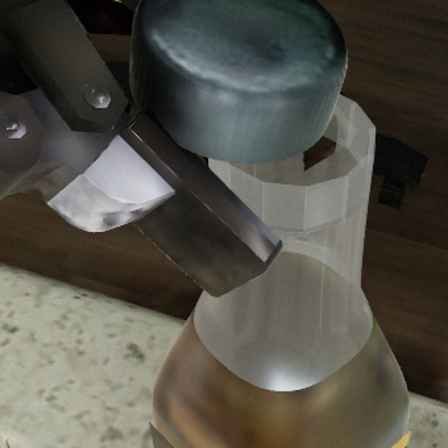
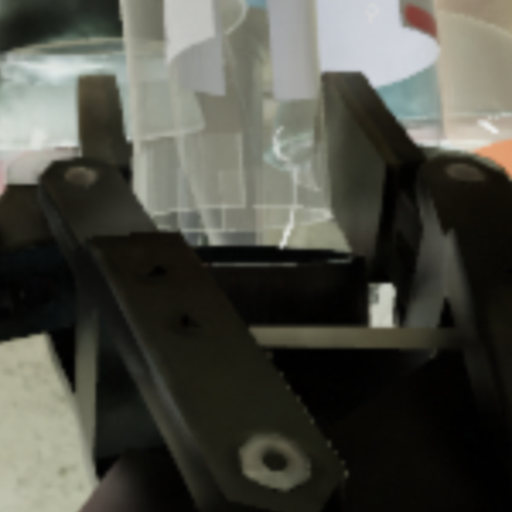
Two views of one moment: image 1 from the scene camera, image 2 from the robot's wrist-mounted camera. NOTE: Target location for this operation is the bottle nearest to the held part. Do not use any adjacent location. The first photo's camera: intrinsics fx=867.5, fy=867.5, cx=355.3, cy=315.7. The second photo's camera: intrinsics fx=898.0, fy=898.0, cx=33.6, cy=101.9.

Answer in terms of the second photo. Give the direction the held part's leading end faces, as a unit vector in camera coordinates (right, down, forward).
[-0.01, -1.00, 0.08]

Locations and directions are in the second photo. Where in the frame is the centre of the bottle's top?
(232, 219)

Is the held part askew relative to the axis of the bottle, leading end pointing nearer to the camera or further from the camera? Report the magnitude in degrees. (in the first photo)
Further, 5°

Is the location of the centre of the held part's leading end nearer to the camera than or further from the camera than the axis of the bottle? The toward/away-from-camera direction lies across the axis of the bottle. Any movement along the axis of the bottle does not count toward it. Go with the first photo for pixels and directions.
Further

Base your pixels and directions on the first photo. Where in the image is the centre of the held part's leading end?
(233, 91)

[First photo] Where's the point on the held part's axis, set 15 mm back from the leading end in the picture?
(243, 31)

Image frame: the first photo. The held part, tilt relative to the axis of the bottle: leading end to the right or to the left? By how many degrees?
Left, 9°

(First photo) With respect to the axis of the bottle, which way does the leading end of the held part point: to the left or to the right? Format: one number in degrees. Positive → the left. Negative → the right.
9

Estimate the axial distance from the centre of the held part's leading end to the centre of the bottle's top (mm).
7 mm

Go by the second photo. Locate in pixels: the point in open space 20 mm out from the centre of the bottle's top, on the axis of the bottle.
(239, 332)

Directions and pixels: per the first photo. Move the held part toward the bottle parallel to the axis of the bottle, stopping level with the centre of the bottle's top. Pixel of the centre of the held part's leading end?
(233, 119)

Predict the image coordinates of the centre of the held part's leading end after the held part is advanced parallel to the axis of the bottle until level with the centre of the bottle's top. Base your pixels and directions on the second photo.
(234, 209)

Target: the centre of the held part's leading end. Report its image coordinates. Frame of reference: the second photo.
(237, 252)

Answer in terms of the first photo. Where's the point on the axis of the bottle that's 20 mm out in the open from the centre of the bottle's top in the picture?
(296, 50)

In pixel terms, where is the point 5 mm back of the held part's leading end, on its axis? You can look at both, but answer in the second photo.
(238, 283)

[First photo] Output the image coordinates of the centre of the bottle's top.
(293, 133)

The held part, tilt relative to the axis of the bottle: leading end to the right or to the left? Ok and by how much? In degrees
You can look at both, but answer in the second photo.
Right, 2°

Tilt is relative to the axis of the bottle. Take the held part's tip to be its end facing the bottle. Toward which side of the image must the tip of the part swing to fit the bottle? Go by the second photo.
Left
